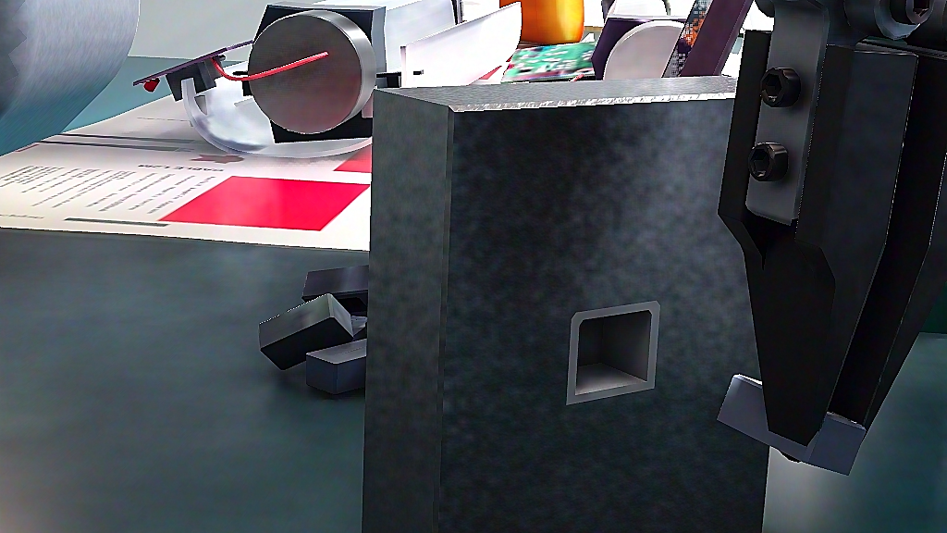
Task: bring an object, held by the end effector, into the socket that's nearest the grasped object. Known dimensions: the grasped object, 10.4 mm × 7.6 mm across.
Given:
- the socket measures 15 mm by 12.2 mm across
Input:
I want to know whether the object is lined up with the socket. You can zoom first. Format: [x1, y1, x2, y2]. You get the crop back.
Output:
[487, 73, 947, 533]
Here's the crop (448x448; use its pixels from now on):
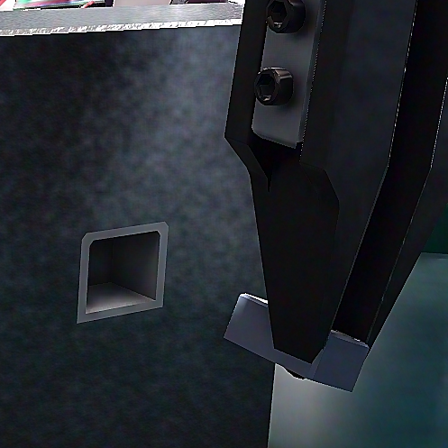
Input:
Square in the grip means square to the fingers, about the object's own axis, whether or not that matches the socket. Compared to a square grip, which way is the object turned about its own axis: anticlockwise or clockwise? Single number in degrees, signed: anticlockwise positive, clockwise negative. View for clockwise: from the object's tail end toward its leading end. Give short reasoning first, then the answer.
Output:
Across its leading end, its midline runs from (243, 343) to (260, 298)
Square in the fingers, that would run from (248, 343) to (255, 297)
So it's rolled about 18° clockwise
Answer: -18
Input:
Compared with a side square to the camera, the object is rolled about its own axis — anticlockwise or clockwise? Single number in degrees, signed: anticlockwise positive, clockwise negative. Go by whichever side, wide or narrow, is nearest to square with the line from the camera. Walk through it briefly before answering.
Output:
Across its leading end, its midline runs from (243, 343) to (260, 298)
Square to the camera, that would run from (241, 342) to (262, 298)
So it's rolled about 5° anticlockwise
Answer: 5
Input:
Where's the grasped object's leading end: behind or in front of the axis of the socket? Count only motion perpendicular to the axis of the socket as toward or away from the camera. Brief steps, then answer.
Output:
Leading end at (252, 320), socket at (123, 271)
Gap along the axis ≈ 19.7 mm
Pushed straight in, it lands at (168, 287)
Its miss has a component of 47.6 px away from the viewer
Scale that way ≈ 4.31 px/mm
Offset = 47.6 / 4.31 = 11.0 mm
Answer: behind
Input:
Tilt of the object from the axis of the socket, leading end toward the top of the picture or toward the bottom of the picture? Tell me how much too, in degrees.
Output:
3 deg up
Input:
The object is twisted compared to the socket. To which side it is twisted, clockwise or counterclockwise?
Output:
Clockwise
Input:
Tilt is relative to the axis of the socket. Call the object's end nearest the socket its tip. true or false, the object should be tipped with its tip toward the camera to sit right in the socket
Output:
true
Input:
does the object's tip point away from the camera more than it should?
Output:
yes
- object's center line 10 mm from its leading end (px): (296, 341)
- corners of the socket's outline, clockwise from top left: (90, 240), (160, 230), (155, 300), (85, 313)
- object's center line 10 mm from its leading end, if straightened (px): (299, 339)
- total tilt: 4 deg
